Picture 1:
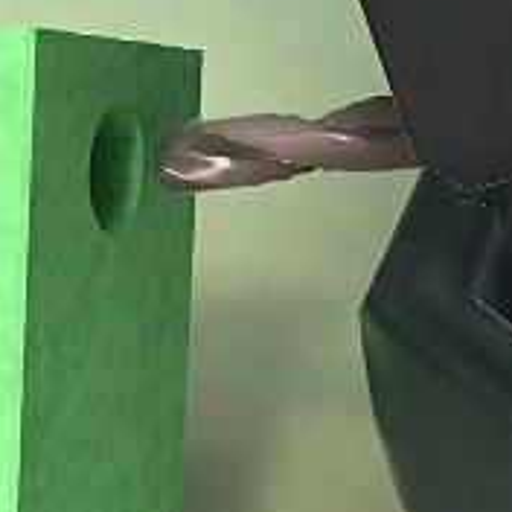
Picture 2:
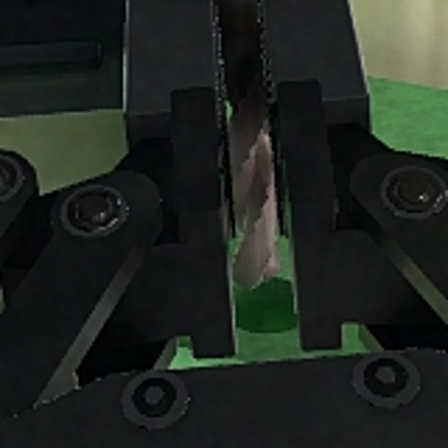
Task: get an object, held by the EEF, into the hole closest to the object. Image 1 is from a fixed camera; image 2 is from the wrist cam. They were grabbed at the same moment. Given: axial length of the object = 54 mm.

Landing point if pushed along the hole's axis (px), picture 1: (120, 162)
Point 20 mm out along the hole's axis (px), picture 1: (378, 180)
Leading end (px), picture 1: (150, 163)
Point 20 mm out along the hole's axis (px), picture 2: (272, 131)

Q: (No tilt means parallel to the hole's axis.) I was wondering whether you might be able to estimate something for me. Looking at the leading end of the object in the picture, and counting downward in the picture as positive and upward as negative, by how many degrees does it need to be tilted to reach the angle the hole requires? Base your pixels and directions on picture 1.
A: -9.7°

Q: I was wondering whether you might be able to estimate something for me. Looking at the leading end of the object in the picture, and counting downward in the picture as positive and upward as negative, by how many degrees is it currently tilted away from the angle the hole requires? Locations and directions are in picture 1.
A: +9.7°
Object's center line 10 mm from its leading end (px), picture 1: (278, 147)
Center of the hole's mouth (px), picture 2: (263, 303)
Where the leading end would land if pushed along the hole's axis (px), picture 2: (256, 304)
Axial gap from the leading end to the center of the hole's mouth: 0.003 m

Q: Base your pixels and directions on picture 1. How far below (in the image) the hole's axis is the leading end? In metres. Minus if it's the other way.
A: 0.000

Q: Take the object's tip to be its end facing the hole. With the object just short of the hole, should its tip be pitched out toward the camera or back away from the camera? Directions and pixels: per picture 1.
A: Back away from the camera

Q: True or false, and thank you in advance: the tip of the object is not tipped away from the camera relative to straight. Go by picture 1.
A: True
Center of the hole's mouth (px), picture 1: (117, 168)
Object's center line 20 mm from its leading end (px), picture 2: (246, 126)
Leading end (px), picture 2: (257, 283)

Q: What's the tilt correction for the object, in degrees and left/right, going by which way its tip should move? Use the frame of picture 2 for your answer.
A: 5.3° left

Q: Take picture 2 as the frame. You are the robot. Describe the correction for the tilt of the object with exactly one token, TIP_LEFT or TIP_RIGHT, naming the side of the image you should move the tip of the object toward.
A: TIP_LEFT
